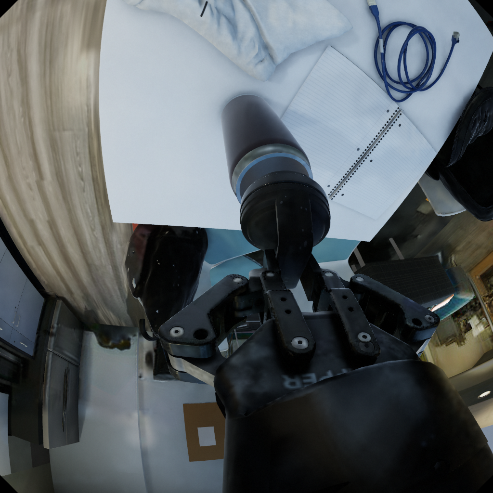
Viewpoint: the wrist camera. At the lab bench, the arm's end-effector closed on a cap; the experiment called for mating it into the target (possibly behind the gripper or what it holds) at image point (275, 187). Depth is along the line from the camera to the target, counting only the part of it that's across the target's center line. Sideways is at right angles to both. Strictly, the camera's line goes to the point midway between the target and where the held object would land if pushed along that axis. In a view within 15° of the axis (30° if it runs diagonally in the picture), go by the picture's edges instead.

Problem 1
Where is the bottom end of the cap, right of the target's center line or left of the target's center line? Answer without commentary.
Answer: Right

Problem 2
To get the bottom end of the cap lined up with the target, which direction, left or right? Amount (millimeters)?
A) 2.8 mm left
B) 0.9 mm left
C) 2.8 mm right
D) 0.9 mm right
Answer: A

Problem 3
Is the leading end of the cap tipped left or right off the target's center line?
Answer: Right

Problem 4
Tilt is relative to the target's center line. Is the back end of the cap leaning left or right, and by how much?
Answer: Left, 12°
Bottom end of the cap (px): (284, 201)
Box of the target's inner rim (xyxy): [239, 156, 309, 213]
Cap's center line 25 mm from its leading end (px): (285, 222)
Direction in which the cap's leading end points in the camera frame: [0.06, -0.81, 0.58]
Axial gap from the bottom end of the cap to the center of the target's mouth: 21.9 mm
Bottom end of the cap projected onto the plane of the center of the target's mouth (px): (278, 187)
